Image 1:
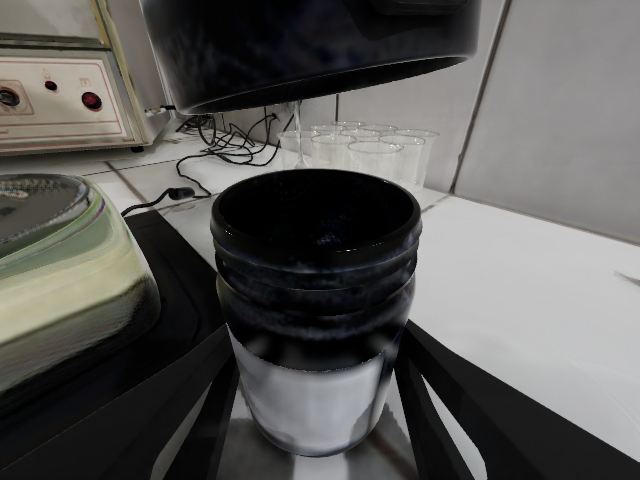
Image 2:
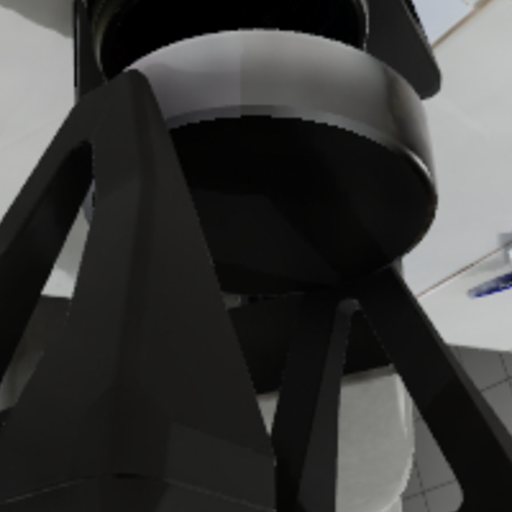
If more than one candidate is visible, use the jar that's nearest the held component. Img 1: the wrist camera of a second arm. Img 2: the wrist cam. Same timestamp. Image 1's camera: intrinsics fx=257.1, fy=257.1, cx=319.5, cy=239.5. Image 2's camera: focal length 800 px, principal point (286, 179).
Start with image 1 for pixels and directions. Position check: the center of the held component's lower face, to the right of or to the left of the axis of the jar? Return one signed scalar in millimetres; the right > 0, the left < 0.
1.1
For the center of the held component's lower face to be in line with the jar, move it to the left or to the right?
Left
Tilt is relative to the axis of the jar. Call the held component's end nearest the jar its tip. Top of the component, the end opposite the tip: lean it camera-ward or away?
Camera-ward
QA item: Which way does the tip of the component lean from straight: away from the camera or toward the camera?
The tip leans 5° toward the camera.
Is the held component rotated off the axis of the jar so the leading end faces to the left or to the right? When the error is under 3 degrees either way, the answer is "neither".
Right
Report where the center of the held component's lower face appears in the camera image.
(320, 90)
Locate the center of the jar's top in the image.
(316, 195)
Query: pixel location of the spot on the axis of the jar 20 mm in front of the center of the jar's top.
(316, 119)
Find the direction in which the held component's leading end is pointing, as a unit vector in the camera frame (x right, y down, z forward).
[0.16, 0.88, 0.45]
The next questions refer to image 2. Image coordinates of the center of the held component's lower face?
(261, 147)
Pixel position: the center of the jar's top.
(237, 55)
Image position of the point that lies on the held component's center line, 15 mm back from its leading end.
(260, 212)
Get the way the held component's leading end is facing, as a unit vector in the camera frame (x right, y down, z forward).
[-0.01, -0.82, 0.57]
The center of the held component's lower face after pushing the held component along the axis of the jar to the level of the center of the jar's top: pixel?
(240, 46)
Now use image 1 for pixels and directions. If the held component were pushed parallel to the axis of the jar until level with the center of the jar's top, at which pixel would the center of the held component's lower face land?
(320, 192)
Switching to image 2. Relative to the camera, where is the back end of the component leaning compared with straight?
Toward the camera
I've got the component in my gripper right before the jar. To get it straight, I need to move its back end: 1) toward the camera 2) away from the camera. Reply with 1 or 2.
2
